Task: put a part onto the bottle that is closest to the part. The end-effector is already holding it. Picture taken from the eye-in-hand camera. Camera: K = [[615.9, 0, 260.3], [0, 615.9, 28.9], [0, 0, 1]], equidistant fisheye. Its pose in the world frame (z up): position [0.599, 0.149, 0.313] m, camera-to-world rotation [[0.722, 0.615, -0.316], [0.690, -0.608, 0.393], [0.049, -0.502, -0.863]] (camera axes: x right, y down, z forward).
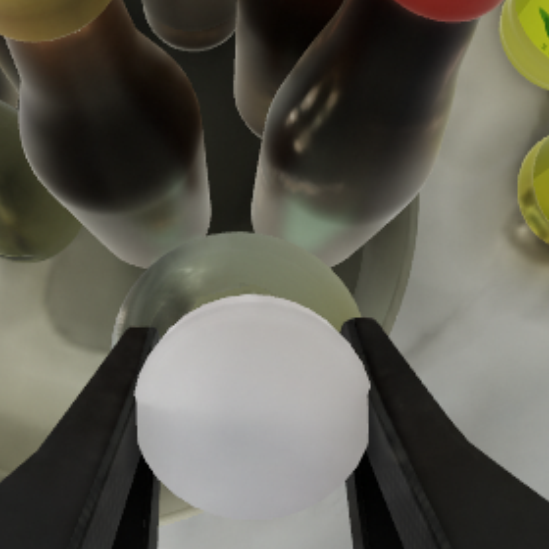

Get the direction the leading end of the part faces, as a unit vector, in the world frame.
[-0.12, 0.15, -0.98]
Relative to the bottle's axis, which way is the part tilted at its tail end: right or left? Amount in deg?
1° left
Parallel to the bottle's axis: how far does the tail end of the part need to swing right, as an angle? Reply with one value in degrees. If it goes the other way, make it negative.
1
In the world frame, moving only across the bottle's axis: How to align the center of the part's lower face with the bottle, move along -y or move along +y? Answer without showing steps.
+y
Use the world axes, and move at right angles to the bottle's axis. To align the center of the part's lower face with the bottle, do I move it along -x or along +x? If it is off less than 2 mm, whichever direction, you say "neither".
-x
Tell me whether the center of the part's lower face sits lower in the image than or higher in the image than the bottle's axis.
Lower
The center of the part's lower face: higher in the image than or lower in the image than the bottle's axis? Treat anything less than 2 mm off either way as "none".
Lower
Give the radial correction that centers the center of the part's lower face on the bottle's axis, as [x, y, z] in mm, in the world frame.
[-4.7, 3.9, 0.0]
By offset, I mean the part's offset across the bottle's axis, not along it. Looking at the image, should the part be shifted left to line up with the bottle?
Yes
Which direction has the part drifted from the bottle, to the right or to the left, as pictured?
It has drifted to the right.
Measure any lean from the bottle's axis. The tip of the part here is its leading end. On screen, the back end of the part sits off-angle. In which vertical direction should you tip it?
Up
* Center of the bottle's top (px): x=244, y=356
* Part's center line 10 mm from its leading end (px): x=253, y=416
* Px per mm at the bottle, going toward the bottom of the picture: 5.6
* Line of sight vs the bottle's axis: 1°
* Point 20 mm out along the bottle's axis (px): x=248, y=356
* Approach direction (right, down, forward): [-0.05, 0.50, 0.86]
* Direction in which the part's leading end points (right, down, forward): [-0.03, 0.32, 0.95]
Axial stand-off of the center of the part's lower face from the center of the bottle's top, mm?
Unclear from nearly end-on: roughly 11 to 23 mm. A look from the side would help.
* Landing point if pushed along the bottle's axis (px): x=248, y=390
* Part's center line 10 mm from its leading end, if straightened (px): x=255, y=402
